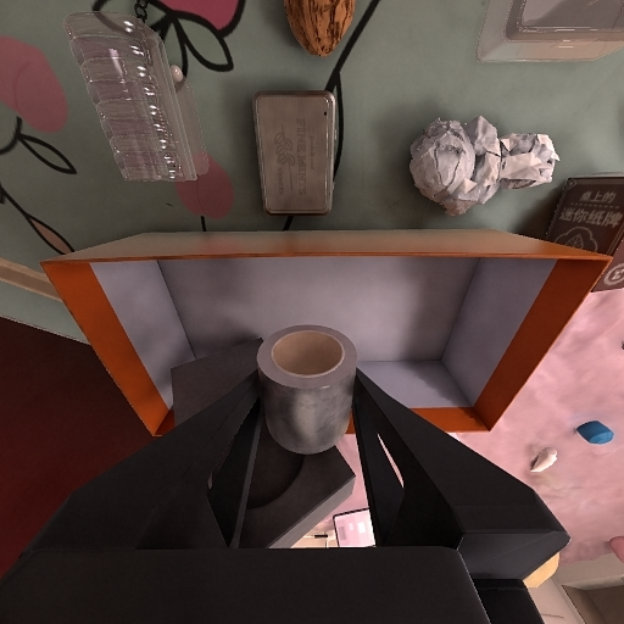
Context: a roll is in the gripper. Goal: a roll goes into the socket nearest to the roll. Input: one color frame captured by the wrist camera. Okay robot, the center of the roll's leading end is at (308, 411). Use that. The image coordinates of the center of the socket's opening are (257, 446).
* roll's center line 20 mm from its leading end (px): (307, 385)
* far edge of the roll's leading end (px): (300, 381)
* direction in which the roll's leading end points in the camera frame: [0.00, 0.88, 0.47]
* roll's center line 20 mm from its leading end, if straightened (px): (307, 387)
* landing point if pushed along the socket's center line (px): (308, 423)
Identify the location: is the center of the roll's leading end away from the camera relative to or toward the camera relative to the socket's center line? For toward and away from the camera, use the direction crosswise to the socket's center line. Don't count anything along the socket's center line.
away
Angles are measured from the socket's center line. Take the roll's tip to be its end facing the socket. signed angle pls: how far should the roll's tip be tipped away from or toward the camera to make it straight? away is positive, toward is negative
+3°
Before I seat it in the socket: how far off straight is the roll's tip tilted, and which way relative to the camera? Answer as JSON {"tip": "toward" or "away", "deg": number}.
{"tip": "toward", "deg": 3}
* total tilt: 3 degrees
